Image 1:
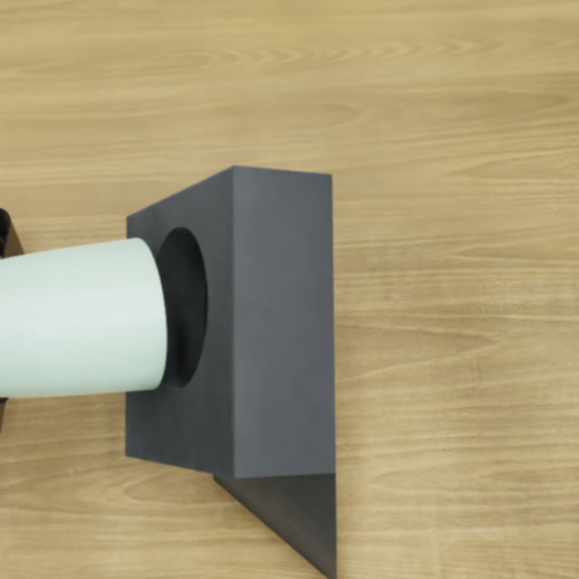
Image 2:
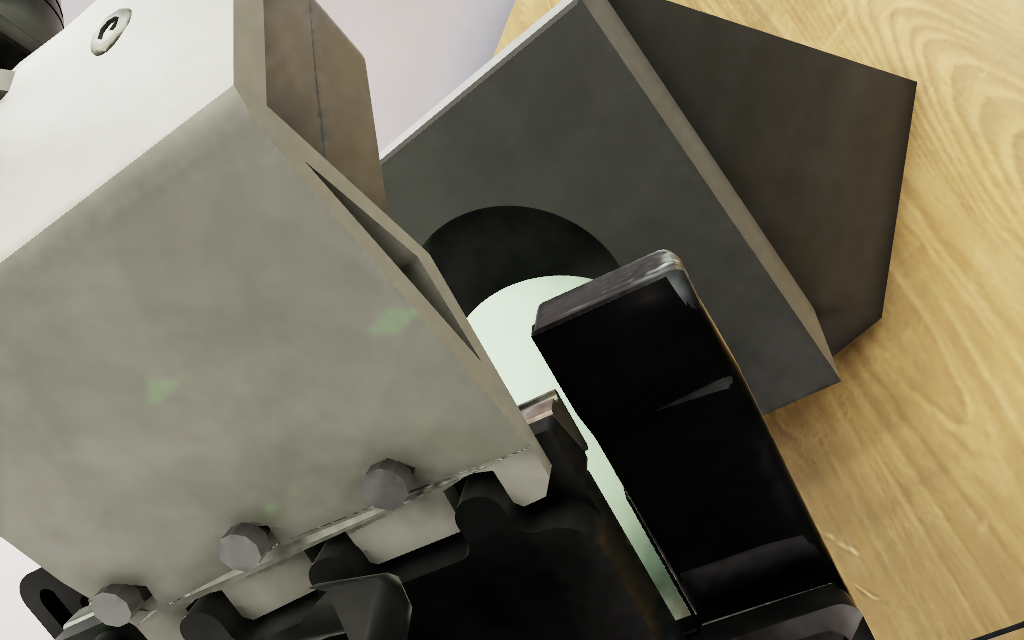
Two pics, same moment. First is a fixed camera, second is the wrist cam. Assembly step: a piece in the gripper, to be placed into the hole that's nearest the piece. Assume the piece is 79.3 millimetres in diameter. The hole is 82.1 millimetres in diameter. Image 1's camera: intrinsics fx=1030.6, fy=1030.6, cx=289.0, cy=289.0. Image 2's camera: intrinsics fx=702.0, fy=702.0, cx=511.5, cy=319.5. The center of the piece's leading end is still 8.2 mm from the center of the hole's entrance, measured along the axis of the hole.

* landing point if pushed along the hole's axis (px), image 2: [562, 360]
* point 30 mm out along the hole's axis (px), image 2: [502, 361]

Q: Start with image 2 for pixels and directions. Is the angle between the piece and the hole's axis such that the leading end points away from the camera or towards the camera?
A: away

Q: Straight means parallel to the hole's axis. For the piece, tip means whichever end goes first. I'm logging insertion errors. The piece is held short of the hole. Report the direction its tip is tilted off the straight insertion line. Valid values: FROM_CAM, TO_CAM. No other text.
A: FROM_CAM
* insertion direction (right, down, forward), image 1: [0.90, 0.03, 0.44]
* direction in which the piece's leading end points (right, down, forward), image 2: [0.02, -0.51, 0.86]
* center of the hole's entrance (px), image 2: [517, 313]
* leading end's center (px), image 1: [144, 313]

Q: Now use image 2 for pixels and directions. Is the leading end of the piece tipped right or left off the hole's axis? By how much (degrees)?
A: 8° left

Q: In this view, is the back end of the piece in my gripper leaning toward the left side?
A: No
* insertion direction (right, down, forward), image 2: [0.16, -0.52, 0.84]
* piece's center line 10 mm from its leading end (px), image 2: [560, 389]
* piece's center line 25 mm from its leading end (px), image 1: [96, 318]
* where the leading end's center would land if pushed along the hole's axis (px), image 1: [159, 313]

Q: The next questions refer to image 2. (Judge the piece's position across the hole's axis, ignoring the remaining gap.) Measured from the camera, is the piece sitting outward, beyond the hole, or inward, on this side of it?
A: Outward

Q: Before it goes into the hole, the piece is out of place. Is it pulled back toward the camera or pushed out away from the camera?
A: Pushed out
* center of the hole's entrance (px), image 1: [176, 307]
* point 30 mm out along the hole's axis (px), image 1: [117, 306]
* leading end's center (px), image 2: [559, 373]

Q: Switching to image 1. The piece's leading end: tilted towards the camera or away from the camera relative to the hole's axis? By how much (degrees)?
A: 4° towards

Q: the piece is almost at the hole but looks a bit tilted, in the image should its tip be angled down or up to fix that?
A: its tip should be angled down.
